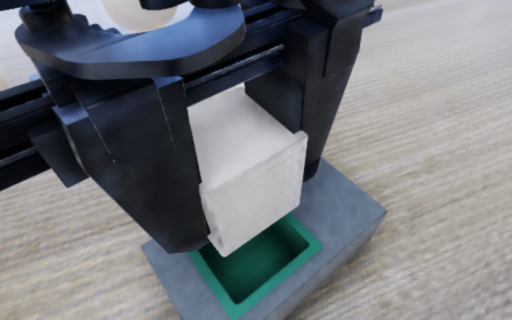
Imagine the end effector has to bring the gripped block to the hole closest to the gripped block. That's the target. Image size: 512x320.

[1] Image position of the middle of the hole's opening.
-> [247, 239]
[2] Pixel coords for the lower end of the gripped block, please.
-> [236, 199]
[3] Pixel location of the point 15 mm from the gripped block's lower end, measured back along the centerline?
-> [232, 168]
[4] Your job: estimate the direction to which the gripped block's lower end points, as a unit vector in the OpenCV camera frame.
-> [0.02, 0.69, 0.73]
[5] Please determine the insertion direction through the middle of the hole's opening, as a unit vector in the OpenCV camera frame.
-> [0.02, 0.64, 0.77]
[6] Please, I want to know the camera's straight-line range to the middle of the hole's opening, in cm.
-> 10.9 cm
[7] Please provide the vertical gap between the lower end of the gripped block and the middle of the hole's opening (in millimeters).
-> 15
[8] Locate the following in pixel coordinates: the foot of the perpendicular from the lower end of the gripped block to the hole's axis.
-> [245, 218]
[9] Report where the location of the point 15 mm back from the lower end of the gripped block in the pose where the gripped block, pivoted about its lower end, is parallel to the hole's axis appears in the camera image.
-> [232, 171]
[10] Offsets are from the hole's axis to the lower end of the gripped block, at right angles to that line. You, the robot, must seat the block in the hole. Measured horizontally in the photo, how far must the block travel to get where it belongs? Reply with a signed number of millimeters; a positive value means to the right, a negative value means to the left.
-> +2 mm
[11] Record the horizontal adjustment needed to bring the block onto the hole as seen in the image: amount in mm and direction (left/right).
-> 2 mm right
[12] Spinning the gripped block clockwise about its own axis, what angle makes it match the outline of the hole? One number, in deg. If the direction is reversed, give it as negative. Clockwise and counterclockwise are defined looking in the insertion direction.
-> 0
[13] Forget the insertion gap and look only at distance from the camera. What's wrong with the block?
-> Too far from the camera.
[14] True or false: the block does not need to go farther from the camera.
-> True
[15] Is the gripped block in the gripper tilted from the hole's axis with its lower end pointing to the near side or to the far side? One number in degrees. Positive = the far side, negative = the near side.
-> -4
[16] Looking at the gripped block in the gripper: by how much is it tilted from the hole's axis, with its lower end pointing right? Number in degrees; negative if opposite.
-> 0
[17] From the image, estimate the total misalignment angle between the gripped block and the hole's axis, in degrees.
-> 4
